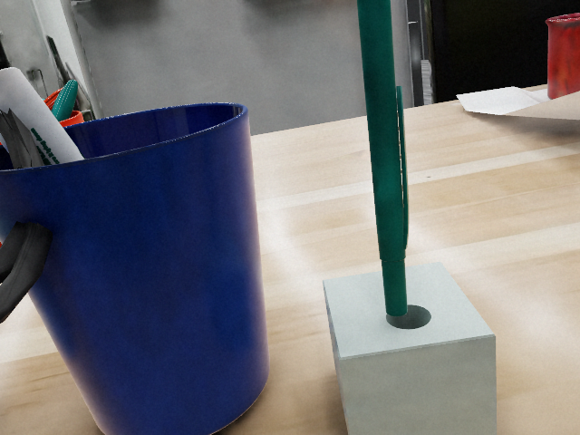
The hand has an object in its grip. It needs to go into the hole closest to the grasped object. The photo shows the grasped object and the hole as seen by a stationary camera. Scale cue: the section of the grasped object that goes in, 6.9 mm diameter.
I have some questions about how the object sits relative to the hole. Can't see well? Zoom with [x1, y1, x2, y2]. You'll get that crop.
[310, 160, 500, 350]
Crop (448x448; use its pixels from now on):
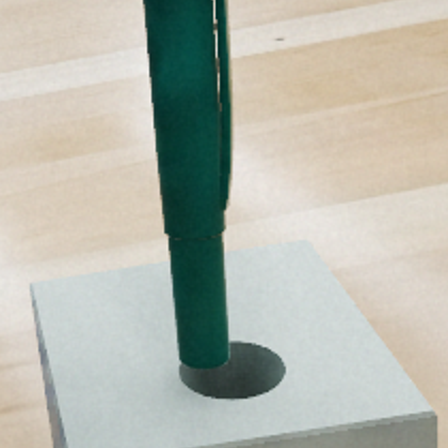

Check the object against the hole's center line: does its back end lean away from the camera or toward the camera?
Away

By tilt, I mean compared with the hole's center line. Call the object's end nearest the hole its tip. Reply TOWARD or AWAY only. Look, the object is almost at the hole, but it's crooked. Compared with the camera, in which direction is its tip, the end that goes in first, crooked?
TOWARD

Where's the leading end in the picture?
(204, 361)

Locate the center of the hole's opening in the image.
(231, 369)

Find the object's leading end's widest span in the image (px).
52 px

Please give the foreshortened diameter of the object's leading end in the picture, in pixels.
20 px

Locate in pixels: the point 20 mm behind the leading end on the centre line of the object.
(193, 197)

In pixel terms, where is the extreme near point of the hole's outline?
(234, 399)

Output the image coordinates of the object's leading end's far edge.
(203, 351)

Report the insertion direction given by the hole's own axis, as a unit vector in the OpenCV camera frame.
[0.15, 0.92, 0.35]

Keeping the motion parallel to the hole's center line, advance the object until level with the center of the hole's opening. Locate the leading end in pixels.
(205, 374)

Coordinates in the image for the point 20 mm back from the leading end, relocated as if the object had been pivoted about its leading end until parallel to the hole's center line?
(190, 207)
